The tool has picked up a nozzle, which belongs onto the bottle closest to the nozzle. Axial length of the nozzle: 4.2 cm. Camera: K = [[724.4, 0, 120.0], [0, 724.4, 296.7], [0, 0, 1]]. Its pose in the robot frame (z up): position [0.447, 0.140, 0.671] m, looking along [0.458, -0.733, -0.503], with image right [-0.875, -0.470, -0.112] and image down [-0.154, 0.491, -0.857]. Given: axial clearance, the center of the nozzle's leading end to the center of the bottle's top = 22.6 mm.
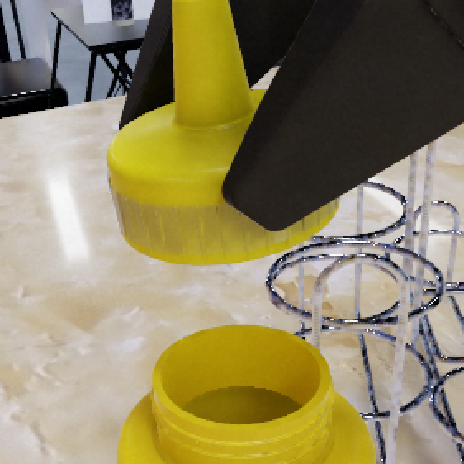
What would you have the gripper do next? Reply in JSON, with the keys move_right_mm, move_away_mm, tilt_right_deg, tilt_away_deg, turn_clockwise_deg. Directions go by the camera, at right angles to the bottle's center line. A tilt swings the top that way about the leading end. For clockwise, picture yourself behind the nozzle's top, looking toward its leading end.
{"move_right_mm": 1.1, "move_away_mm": -17.9, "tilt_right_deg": 5, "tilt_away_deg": 3, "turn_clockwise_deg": 0}
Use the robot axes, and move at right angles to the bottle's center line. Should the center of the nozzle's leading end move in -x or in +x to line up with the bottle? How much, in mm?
-x, 7.6 mm
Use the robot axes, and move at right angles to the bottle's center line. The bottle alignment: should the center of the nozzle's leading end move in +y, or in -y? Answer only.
+y
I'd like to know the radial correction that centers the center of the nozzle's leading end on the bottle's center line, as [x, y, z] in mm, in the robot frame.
[-7.6, 16.2, 0.0]
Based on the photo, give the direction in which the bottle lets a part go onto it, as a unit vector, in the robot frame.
[0.00, 0.00, -1.00]
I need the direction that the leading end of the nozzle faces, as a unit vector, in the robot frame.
[-0.05, -0.08, -1.00]
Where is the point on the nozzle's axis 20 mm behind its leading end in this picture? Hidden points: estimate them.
(212, 98)
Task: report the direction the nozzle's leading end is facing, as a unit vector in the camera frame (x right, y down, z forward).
[0.20, 0.82, 0.53]
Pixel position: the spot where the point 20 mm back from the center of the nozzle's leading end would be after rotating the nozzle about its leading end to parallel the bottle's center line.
(222, 95)
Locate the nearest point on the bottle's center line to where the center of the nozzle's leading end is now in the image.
(235, 255)
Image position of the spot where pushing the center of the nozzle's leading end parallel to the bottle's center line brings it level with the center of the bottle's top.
(231, 316)
